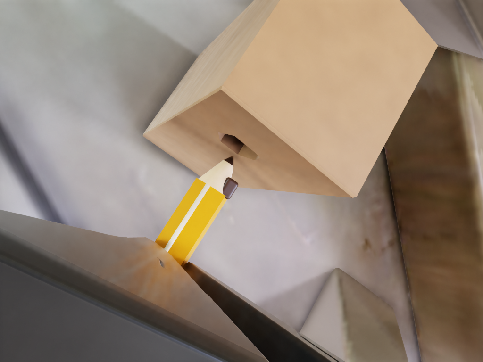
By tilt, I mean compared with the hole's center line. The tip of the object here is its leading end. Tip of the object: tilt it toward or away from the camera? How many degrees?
Away, 7°
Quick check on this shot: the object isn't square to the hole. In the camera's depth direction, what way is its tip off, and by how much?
Toward the camera, 7°
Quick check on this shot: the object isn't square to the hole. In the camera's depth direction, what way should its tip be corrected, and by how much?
Away from the camera, 7°
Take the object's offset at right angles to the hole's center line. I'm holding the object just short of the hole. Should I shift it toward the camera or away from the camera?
I should shift it toward the camera.
